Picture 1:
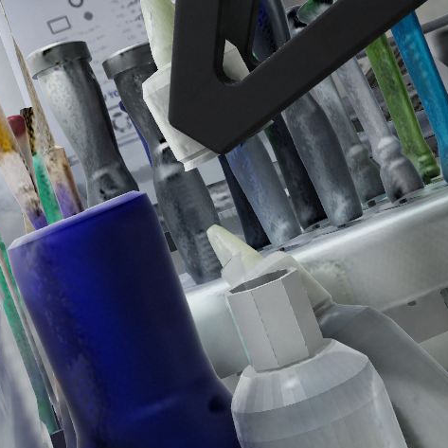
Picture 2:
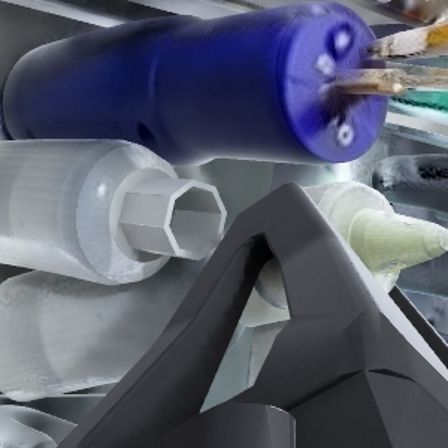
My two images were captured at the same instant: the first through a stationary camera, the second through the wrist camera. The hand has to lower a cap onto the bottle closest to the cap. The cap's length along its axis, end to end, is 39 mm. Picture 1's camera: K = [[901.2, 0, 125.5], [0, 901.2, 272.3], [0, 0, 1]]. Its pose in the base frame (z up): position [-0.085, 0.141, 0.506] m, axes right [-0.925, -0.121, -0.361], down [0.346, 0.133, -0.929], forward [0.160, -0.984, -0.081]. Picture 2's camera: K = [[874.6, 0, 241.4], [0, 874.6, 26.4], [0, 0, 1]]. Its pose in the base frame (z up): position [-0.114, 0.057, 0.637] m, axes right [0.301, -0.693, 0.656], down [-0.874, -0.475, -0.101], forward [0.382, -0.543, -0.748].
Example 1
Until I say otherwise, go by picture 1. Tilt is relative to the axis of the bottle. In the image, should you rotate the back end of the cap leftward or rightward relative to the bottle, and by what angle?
Rightward, 8°

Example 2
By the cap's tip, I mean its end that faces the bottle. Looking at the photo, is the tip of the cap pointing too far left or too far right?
It's pointing too far right.

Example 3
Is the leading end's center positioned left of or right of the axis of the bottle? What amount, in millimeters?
right, 4.2 mm

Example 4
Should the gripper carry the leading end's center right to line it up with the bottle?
no

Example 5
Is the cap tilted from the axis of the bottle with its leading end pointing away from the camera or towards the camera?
away

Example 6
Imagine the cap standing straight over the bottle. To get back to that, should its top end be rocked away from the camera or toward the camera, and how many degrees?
Away from the camera, 4 degrees.
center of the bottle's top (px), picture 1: [259, 281]
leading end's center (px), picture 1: [229, 146]
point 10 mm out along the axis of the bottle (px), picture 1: [244, 240]
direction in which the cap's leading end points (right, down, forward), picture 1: [0.49, 0.86, 0.13]
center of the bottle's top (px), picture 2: [195, 219]
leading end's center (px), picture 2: [285, 249]
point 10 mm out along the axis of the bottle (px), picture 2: [224, 222]
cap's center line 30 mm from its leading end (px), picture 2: [401, 238]
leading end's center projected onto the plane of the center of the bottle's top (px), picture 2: [190, 237]
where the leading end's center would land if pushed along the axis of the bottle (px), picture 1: [277, 274]
